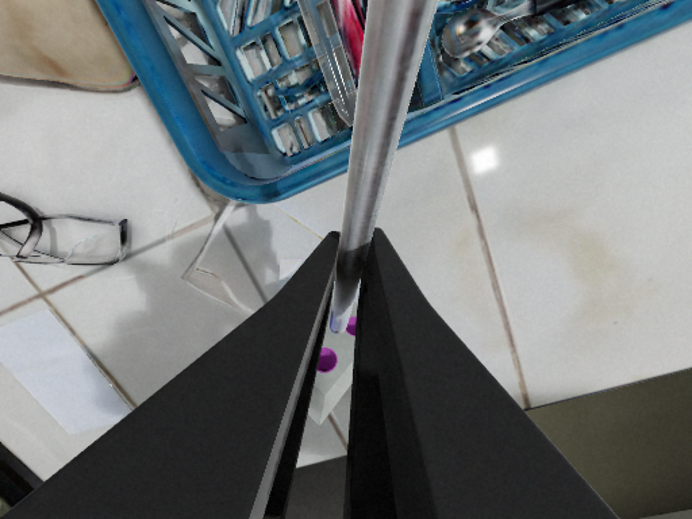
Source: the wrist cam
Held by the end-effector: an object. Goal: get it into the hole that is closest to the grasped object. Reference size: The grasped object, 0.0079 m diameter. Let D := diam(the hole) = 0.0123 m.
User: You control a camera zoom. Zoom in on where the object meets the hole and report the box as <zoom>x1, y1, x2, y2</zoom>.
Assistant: <zoom>250, 230, 390, 370</zoom>
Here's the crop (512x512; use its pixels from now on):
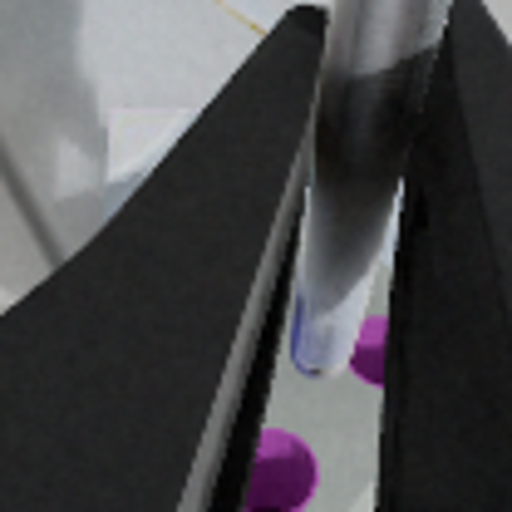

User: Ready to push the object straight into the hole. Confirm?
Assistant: No. Tilt the object's rear end 12 degrees further from the camera, pivoting on its leading end. Shift the object 3.8 mm to the left and 2.6 mm nearer to the camera. Then slide it straight in.
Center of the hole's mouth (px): (272, 473)
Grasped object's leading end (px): (320, 350)
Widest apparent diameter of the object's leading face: 63 px
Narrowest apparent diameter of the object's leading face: 60 px
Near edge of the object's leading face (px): (316, 381)
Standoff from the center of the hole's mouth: 28.5 mm
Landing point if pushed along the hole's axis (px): (301, 460)
